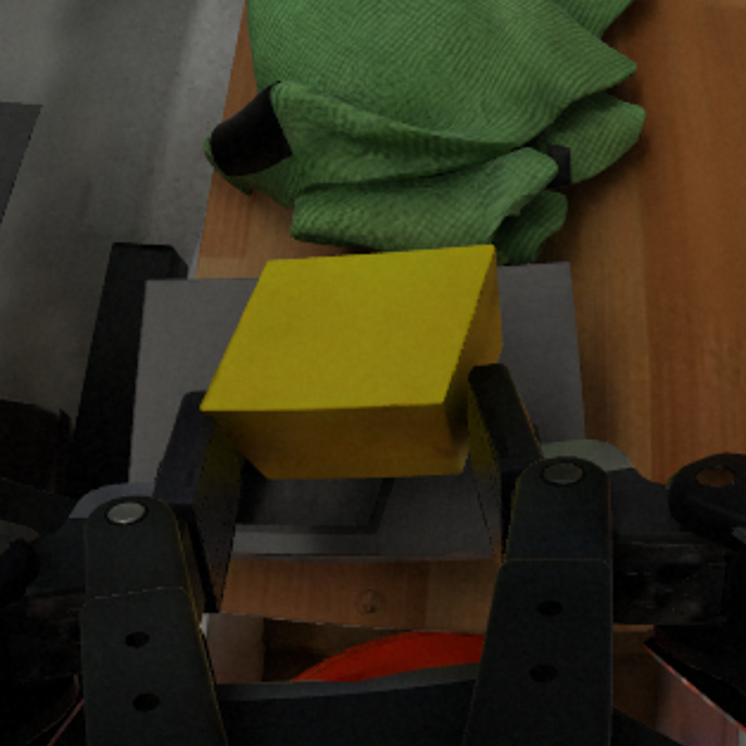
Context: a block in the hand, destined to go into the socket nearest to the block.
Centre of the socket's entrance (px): [299, 462]
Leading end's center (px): [386, 412]
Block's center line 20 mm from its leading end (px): [369, 377]
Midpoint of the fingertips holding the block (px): [349, 424]
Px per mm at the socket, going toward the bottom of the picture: 4.3

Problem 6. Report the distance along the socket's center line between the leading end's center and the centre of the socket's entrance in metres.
Can't tell exactly from nearly end-on: probably 0.0130 to 0.0340 m. A side view would help.
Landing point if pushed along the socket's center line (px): [395, 431]
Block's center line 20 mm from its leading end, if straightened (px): [375, 391]
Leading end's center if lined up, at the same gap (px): [278, 447]

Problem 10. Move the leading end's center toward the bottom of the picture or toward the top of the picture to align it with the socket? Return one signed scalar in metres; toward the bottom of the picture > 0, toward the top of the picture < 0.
0.0069

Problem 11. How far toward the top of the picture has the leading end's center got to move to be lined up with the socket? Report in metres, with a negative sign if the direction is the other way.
-0.0069

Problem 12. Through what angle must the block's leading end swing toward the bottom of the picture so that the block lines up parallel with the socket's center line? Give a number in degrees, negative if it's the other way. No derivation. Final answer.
-8

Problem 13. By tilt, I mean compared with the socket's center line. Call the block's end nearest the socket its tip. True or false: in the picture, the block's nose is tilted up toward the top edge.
False

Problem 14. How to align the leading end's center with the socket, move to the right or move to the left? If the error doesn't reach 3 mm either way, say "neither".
Left
